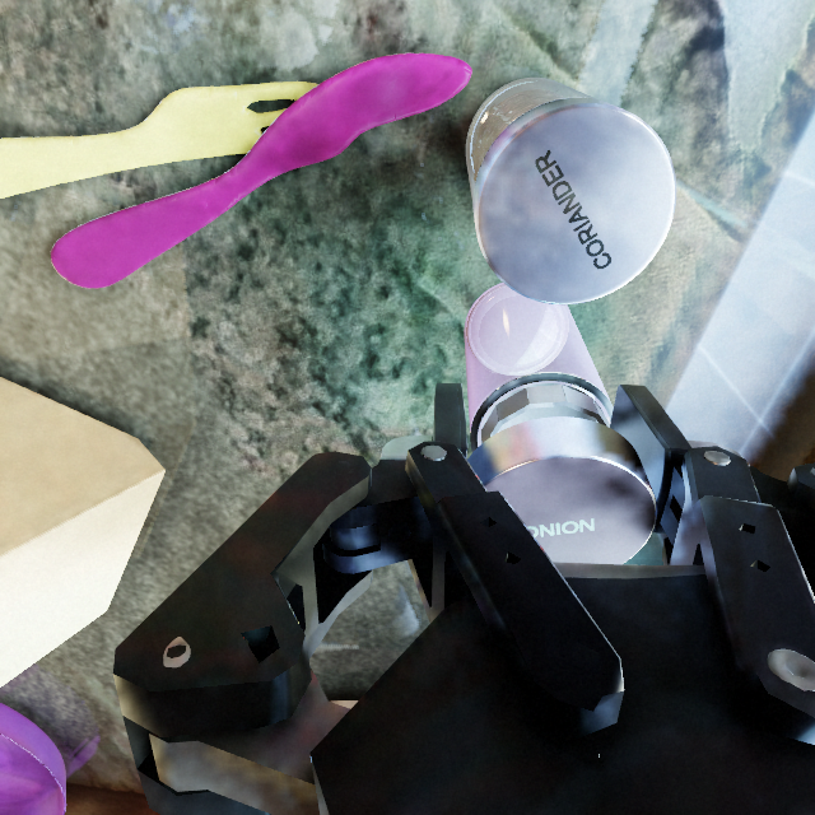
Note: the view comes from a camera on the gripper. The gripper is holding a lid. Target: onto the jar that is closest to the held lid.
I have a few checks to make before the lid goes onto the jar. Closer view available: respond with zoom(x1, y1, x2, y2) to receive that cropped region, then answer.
zoom(380, 350, 710, 680)
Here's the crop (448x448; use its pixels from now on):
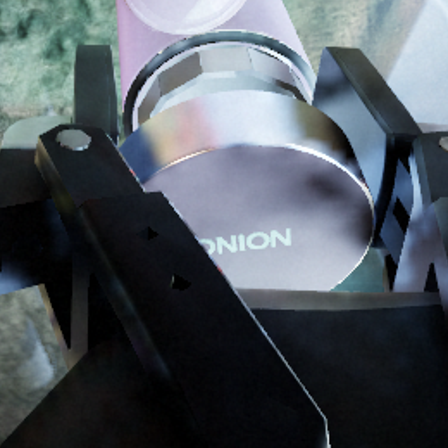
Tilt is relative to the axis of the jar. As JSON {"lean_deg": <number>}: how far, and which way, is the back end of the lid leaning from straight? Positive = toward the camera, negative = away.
{"lean_deg": -6.4}
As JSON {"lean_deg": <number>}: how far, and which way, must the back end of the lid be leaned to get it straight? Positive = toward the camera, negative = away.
{"lean_deg": 6.4}
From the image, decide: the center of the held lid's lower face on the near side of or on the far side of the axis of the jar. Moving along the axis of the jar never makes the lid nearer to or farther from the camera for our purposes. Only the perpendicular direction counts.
near side
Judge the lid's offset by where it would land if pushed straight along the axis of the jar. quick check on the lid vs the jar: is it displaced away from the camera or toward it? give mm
toward the camera, 10.6 mm
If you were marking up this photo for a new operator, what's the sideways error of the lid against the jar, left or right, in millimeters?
Left, 1.7 mm
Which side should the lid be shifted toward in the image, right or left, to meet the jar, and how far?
Right, 1.7 mm
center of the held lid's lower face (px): x=228, y=186
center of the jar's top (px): x=228, y=146
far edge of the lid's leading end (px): x=246, y=264
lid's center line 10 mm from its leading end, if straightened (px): x=237, y=224
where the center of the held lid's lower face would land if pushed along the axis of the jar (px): x=210, y=107
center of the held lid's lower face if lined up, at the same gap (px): x=248, y=228
